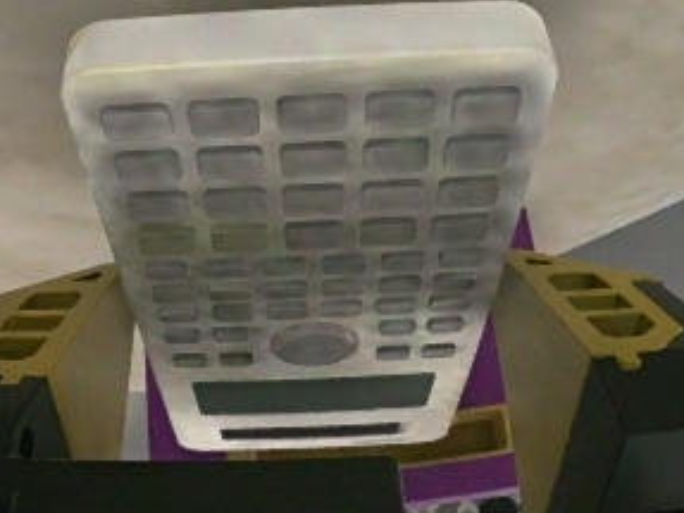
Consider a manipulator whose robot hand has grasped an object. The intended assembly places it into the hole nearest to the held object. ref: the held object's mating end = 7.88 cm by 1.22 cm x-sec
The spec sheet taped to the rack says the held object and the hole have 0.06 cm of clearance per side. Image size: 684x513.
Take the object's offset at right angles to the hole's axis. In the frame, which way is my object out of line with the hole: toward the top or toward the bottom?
top
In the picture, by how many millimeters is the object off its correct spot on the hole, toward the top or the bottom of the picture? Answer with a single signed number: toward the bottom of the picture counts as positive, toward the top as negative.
-4.1 mm
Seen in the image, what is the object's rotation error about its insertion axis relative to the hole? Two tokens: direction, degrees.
clockwise 4
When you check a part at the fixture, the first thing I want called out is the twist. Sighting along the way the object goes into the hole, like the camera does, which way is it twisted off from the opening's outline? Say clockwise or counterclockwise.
clockwise
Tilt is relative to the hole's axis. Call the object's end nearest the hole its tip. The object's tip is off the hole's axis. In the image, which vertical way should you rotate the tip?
Up
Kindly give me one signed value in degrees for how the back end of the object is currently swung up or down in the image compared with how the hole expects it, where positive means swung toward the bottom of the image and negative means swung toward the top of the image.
-11°
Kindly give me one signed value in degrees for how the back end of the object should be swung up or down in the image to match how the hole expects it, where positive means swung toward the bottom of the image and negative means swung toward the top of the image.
+11°
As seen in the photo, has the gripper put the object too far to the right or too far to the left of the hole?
It has put it too far to the left.
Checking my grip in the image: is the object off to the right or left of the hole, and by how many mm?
Left, 21.1 mm
